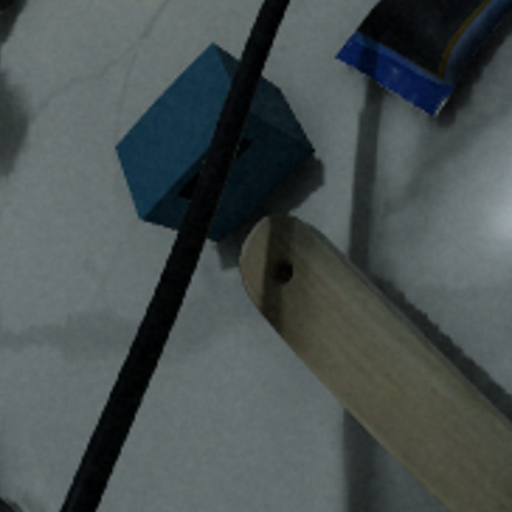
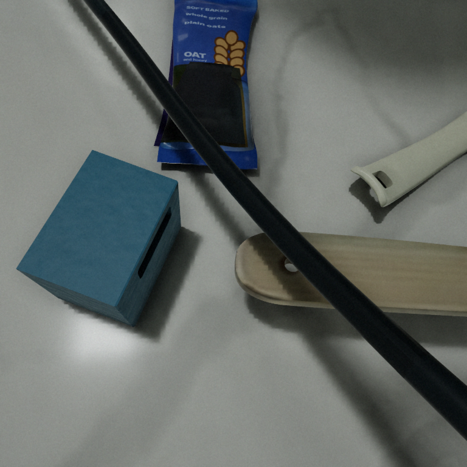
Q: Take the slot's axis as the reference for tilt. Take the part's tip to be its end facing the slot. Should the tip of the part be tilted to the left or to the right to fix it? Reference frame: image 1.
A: The tip should be tilted to the right.
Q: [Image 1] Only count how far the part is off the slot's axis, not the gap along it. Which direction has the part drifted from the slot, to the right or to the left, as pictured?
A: It has drifted to the right.
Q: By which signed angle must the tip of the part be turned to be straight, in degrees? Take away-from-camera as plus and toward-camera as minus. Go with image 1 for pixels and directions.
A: -11.4°
